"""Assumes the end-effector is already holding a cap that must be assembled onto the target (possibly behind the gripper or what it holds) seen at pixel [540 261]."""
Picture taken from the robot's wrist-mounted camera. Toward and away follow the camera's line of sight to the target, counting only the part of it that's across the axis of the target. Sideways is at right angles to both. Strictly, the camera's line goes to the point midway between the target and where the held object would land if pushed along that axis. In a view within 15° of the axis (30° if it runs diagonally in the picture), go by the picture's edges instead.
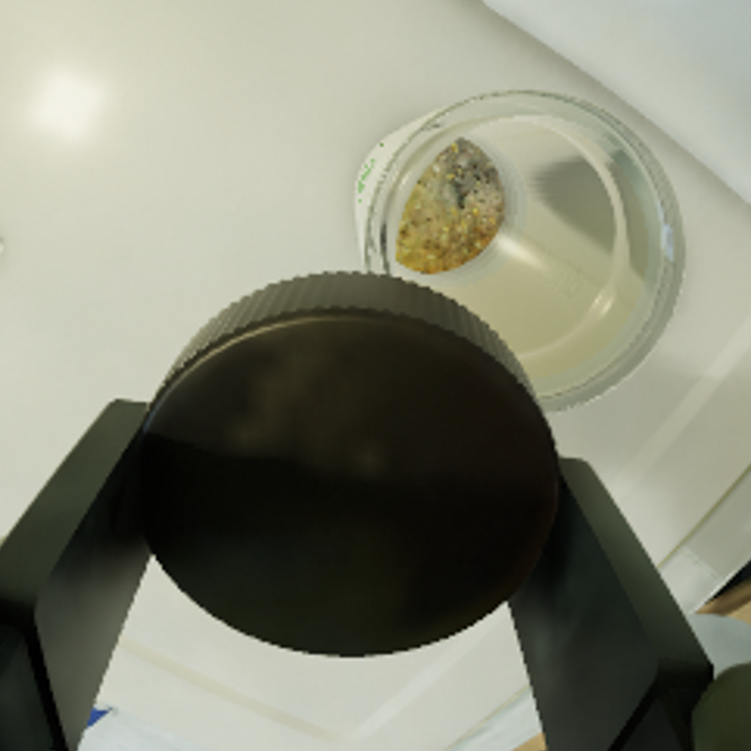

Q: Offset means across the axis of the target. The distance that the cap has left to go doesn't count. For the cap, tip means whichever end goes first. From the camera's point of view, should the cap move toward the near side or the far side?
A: Toward the near side.
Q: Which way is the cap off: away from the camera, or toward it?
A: away
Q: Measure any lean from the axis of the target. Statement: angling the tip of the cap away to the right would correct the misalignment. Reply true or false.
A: false
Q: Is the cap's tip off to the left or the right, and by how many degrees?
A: The right, 4°
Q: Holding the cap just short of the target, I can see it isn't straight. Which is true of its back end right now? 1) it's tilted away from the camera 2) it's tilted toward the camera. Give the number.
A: 1
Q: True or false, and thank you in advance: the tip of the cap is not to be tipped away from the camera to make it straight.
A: False
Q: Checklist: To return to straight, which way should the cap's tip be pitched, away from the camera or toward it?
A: The tip should be pitched 4° away from the camera.
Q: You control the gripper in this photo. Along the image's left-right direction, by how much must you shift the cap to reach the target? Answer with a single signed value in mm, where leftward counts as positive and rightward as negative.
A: -34.2 mm
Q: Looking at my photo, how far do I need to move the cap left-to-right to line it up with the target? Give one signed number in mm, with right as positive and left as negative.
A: +34.2 mm
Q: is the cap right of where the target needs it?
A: no
